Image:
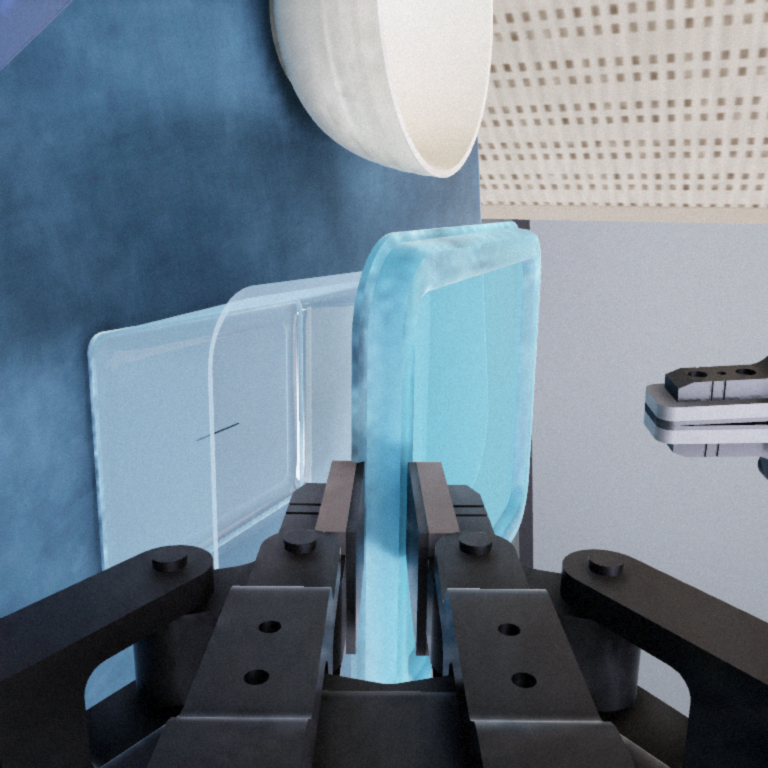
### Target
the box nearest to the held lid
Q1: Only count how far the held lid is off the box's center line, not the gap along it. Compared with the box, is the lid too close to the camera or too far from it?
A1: Too close
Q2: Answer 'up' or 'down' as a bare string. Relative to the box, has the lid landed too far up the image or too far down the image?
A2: up
